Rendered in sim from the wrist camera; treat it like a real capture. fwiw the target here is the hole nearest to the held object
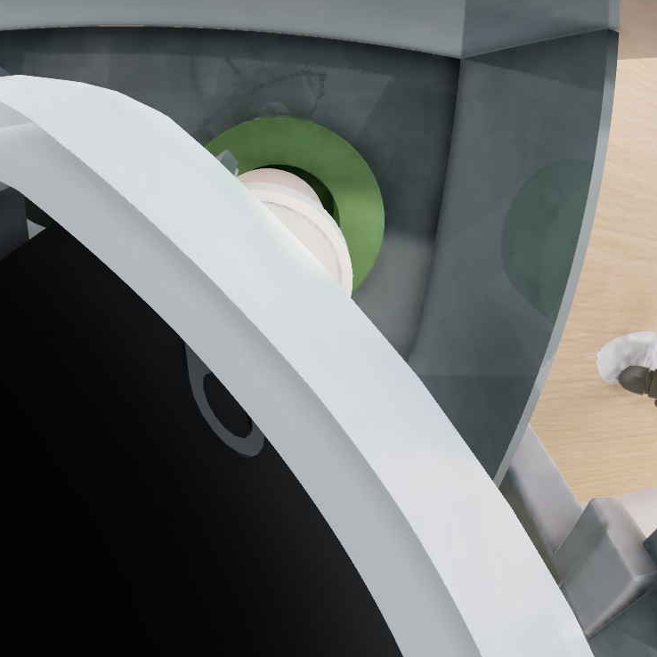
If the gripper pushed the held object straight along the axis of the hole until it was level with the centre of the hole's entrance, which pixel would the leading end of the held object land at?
[269, 217]
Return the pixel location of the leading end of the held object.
[268, 223]
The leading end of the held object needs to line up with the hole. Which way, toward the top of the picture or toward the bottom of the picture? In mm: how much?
down, 3.2 mm
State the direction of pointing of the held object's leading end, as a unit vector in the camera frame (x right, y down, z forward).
[0.08, -0.34, 0.94]
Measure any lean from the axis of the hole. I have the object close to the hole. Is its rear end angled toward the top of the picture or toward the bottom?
Bottom
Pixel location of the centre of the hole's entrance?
[278, 225]
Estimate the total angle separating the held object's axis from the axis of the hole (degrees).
6 degrees
